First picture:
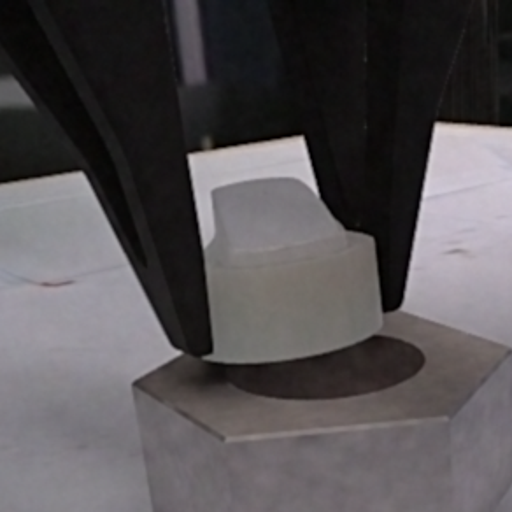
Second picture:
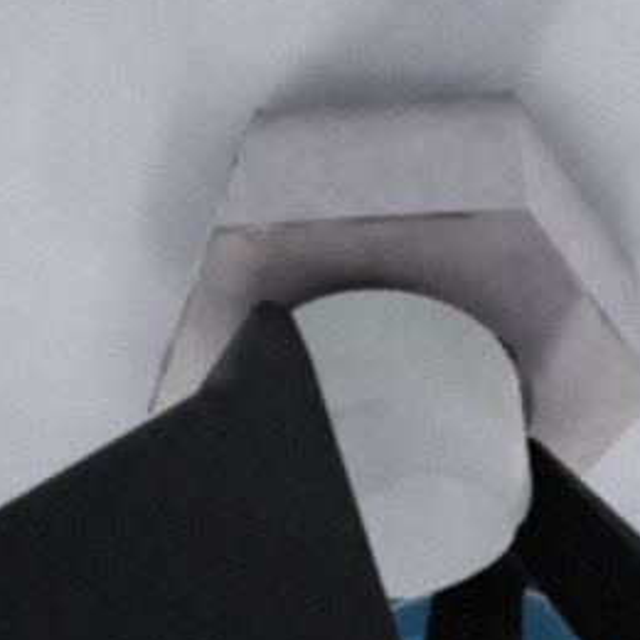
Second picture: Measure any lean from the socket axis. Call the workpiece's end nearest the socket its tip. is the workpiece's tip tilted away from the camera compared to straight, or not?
yes

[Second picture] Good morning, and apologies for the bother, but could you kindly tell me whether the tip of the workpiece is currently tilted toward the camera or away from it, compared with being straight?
Away

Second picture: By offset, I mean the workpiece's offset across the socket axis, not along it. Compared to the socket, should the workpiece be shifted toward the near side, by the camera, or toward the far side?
Toward the far side, 5.7 mm.

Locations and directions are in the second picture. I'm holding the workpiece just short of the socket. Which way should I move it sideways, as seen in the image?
Right.

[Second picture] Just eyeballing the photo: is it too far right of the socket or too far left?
It's too far left.
